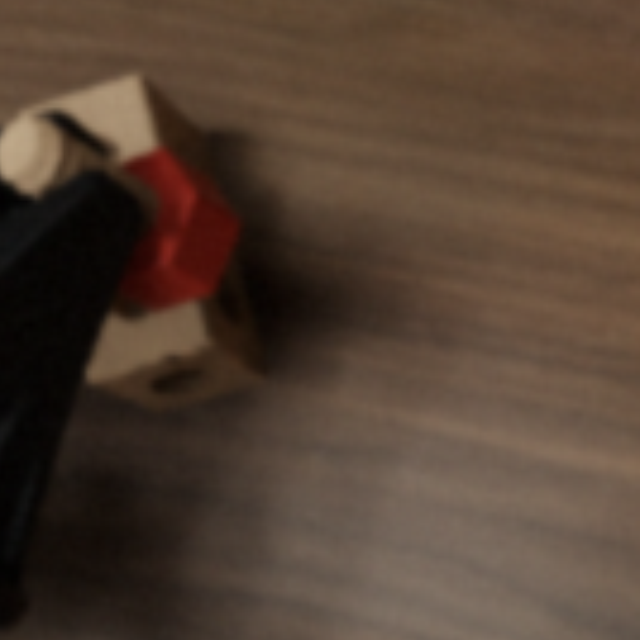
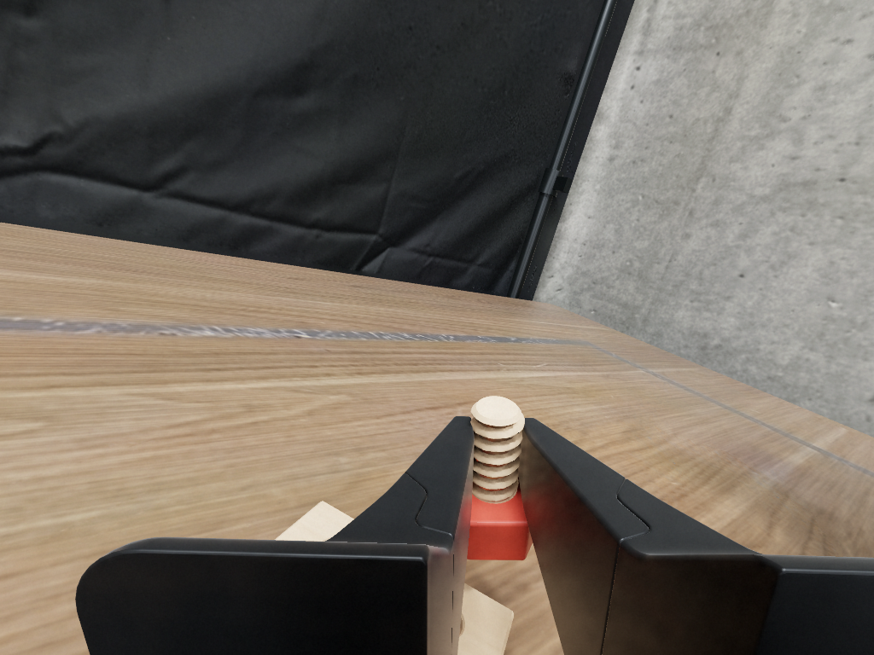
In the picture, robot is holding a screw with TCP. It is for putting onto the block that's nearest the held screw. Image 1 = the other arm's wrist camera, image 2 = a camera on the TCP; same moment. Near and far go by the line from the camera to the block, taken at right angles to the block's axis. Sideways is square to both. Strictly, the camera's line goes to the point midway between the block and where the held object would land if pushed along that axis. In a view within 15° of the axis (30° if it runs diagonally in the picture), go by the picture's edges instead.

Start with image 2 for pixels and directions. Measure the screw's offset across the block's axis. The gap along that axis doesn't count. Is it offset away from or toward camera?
Away
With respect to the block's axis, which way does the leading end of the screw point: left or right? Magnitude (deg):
right, 13 degrees
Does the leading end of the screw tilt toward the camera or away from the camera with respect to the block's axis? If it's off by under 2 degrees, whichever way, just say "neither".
away
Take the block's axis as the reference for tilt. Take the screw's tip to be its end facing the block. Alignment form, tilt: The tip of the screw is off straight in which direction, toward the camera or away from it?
The tip is off straight by 12° away from the camera.
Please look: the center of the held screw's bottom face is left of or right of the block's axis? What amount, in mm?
right, 19 mm
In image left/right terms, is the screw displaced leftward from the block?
No
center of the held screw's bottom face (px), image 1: x=184, y=246
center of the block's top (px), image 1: x=113, y=226
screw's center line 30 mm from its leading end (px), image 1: x=46, y=163
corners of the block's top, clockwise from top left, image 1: x=15, y=108, x=139, y=69, x=213, y=346, x=87, y=384
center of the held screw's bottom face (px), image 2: x=490, y=520
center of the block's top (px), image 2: x=387, y=583
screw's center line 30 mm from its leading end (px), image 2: x=497, y=425
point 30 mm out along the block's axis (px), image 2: x=420, y=479
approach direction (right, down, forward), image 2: [-0.27, 0.93, 0.25]
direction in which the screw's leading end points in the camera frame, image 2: [0.00, 0.92, 0.40]
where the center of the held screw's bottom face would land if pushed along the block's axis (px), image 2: x=473, y=566
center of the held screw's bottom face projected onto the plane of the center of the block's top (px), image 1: x=223, y=274
